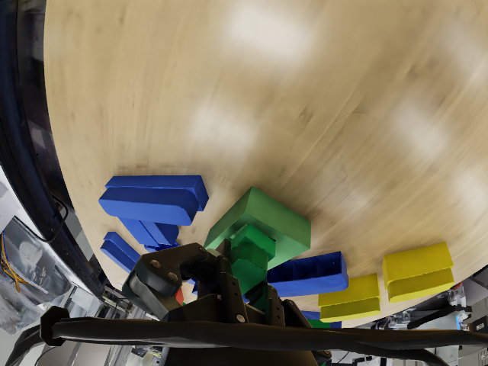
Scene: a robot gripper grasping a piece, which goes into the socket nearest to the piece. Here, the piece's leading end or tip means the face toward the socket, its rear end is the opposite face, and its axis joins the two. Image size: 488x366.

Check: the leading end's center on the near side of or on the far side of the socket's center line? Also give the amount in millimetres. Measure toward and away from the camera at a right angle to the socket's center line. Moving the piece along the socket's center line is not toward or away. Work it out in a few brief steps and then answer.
Leading end at (241, 252), socket at (242, 246)
Gap along the axis ≈ 11.7 mm
Pushed straight in, it lands at (243, 242)
Its miss has a component of 3.4 px to the near side
Scale that way ≈ 0.53 px/mm
Offset = 3.4 / 0.53 = 6.4 mm
=> 6.4 mm to the near side
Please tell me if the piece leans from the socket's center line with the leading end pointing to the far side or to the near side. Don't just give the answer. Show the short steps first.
If it were straight, the piece would be seen about 61° from end-on
It's seen about 42° from end-on
Its rear end leans 61 - 42 = 19° to the near side, so its leading end points to the far side
=> far side
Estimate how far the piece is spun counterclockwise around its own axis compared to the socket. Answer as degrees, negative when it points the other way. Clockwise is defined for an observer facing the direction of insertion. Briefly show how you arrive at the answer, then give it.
Across its leading end, its midline runs from (227, 243) to (254, 261)
Matched to the socket, that would run from (227, 244) to (254, 261)
So it's rolled about 2° clockwise
=> -2
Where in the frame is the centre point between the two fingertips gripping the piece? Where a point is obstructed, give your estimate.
(237, 259)
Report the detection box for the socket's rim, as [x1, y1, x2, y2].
[214, 224, 276, 262]
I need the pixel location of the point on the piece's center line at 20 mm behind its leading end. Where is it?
(237, 267)
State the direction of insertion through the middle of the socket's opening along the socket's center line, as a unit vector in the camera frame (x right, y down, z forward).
[0.21, -0.65, 0.73]
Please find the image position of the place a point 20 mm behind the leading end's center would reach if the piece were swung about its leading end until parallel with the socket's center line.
(236, 271)
